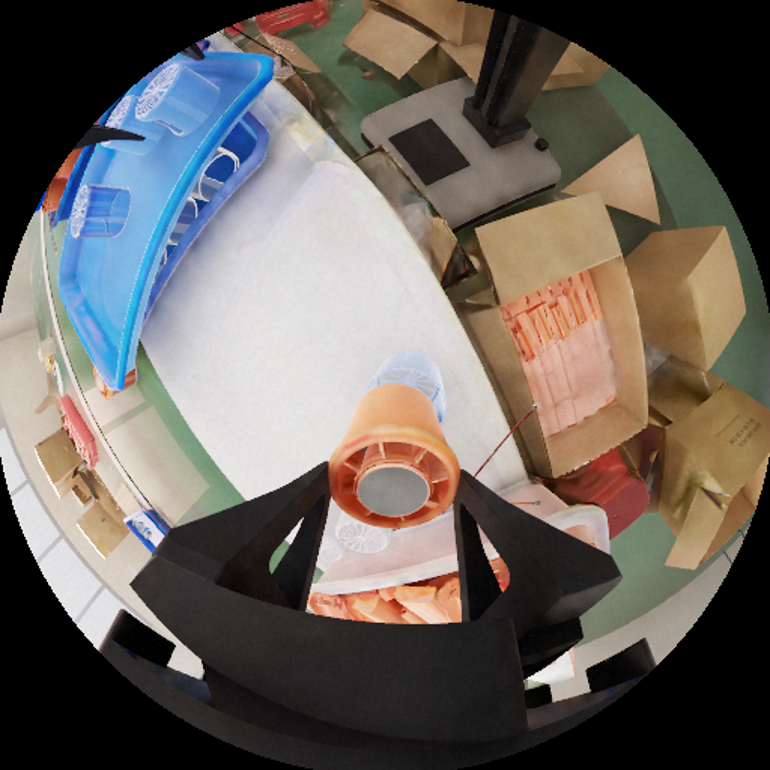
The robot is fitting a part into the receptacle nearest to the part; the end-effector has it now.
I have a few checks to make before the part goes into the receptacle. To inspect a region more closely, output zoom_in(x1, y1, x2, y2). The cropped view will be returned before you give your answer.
zoom_in(300, 300, 530, 530)
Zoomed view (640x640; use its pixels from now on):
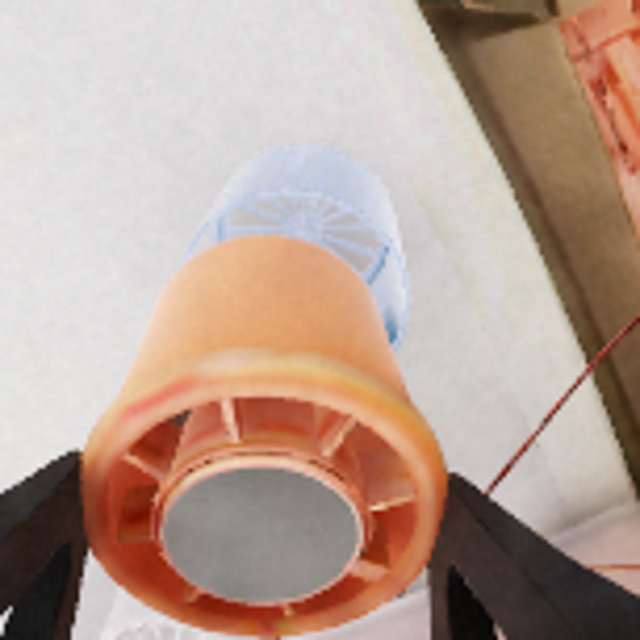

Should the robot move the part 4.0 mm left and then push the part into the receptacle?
No. That move goes the wrong way. Tilt the part's rear end 6° left, pivoting on its leading end. Shift the part 4.0 mm right. Then push it straight in.
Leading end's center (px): [266, 341]
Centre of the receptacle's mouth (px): [291, 304]
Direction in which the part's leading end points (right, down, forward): [0.04, -0.38, 0.93]
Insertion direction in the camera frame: [0.14, -0.35, 0.93]
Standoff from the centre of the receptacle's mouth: 19.8 mm
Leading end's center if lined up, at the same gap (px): [284, 344]
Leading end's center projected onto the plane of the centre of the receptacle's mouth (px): [275, 302]
